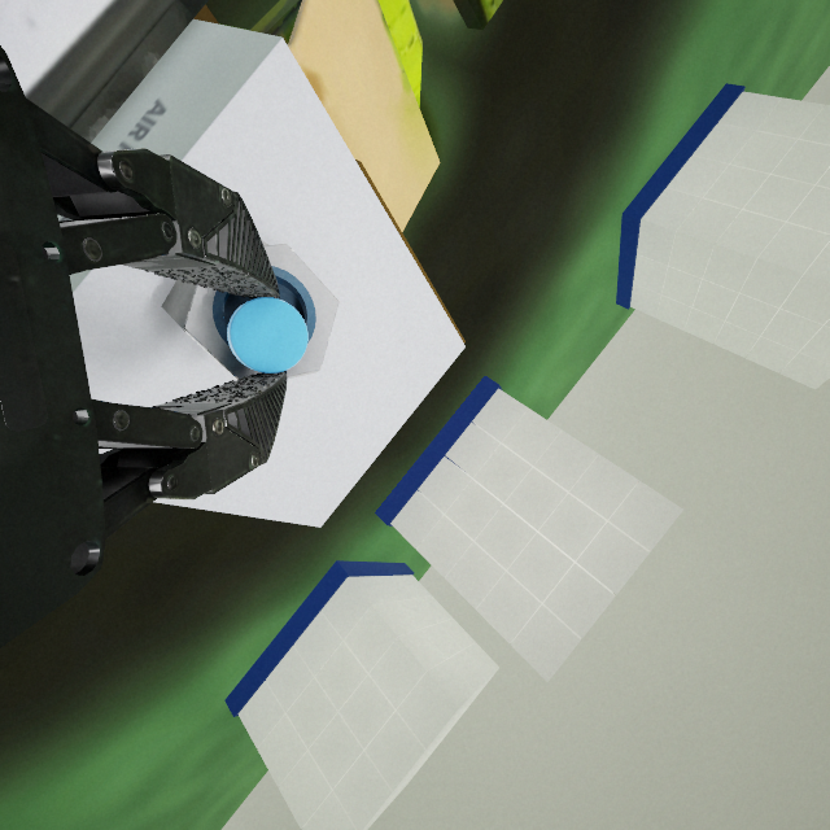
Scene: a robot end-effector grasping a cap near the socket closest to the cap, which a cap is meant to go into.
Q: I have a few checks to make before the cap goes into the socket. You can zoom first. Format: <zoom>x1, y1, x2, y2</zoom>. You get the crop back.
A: <zoom>140, 230, 360, 450</zoom>
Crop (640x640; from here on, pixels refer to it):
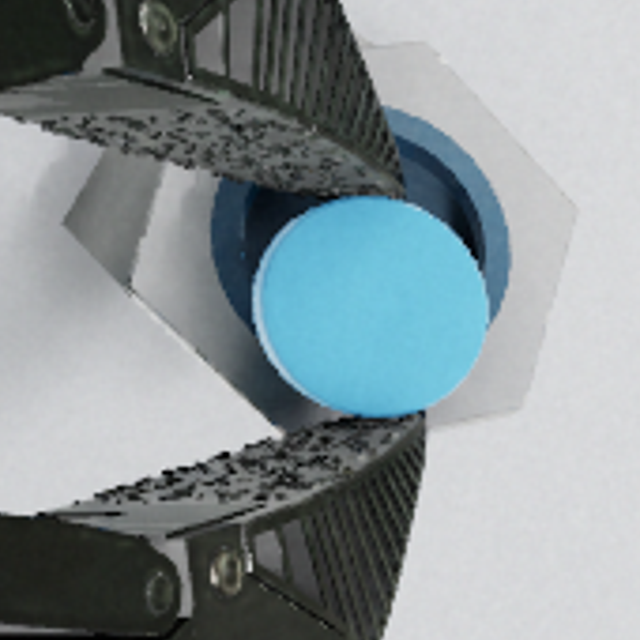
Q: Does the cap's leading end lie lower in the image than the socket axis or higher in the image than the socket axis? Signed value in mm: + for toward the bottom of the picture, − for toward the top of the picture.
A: 12.5
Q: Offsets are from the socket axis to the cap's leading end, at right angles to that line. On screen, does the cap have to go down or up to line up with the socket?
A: Up
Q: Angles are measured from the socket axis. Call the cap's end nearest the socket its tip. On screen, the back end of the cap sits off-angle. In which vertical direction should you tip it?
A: Up
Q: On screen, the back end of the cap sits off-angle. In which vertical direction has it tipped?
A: Down
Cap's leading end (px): (367, 309)
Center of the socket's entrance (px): (367, 244)
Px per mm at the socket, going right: 6.4
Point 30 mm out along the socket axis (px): (377, 199)
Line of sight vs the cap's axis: 6°
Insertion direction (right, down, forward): [-0.37, 0.00, 0.93]
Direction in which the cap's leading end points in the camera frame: [-0.42, -0.16, 0.90]
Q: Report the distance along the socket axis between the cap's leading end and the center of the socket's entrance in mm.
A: Hard to tell when looking along the axis: roughly 0 to 14 mm. A look from the side would settle it.
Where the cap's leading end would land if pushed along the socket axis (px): (364, 319)
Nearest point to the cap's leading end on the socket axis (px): (370, 230)
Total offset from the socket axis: 12.5 mm
